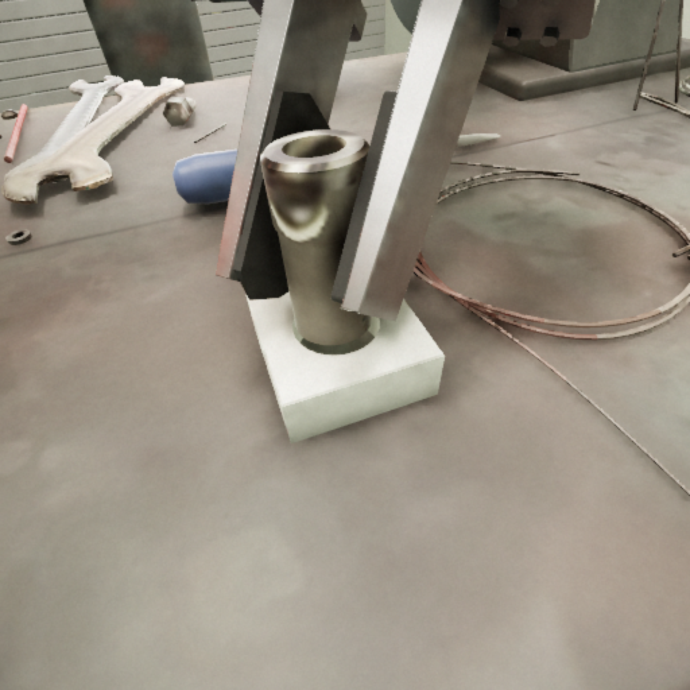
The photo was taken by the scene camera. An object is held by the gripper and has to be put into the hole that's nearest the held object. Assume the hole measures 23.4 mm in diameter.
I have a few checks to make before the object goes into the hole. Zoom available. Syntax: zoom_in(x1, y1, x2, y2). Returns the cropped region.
zoom_in(150, 80, 510, 440)
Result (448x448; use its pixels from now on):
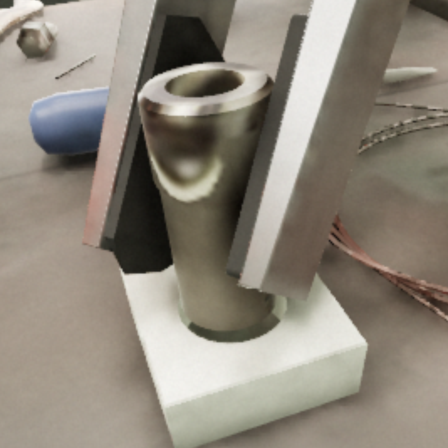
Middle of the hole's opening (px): (232, 303)
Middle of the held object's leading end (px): (229, 298)
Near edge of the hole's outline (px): (235, 343)
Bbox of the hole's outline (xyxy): [178, 268, 286, 343]
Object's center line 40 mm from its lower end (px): (205, 108)
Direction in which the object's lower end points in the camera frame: [0.08, 0.73, 0.68]
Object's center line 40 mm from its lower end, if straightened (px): (214, 114)
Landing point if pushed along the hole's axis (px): (229, 302)
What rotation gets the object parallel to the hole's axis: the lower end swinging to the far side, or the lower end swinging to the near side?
Far side
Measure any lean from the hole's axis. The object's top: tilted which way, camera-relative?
Away from the camera.
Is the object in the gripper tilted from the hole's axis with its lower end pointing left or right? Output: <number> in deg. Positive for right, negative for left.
2
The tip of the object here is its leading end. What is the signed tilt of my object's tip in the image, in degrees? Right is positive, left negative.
2°
